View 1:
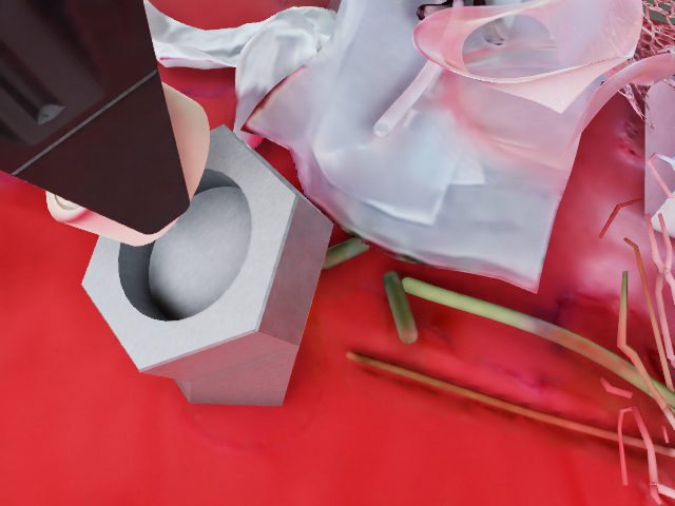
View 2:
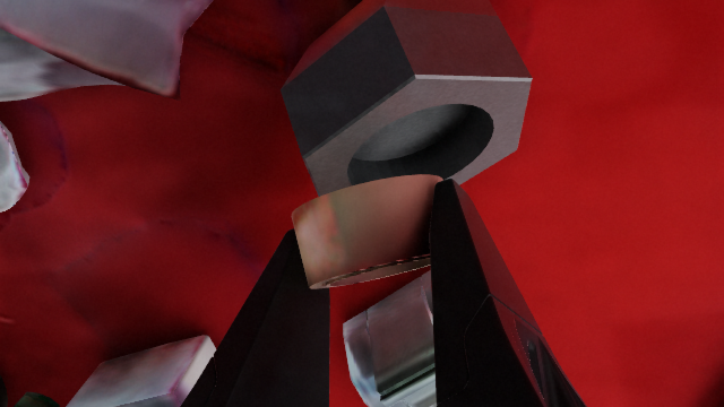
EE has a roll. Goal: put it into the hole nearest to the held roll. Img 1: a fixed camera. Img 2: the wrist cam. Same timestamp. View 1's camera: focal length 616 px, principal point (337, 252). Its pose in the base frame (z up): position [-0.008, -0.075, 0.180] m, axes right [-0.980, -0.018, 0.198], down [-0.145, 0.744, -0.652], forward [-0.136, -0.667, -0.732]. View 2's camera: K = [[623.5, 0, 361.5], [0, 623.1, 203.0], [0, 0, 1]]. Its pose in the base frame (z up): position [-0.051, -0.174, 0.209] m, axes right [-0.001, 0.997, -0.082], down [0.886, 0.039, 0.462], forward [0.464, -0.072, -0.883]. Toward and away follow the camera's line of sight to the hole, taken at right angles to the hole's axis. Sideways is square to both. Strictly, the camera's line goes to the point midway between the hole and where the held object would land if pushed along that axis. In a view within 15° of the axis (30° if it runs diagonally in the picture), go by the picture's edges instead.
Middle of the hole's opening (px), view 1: (182, 242)
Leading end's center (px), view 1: (160, 172)
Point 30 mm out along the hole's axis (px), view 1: (85, 193)
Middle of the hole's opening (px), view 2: (421, 154)
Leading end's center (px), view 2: (367, 197)
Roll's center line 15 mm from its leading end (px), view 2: (383, 258)
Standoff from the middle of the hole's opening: 6.5 mm
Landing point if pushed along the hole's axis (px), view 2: (358, 174)
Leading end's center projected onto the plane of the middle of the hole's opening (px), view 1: (177, 183)
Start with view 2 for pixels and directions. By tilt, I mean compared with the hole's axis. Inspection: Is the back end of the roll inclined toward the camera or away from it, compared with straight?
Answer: The back end is inclined 13° away from the camera.
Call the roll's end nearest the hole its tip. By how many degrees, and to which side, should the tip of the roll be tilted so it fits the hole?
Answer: 6° to the left
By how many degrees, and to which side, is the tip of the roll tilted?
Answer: 6° to the right
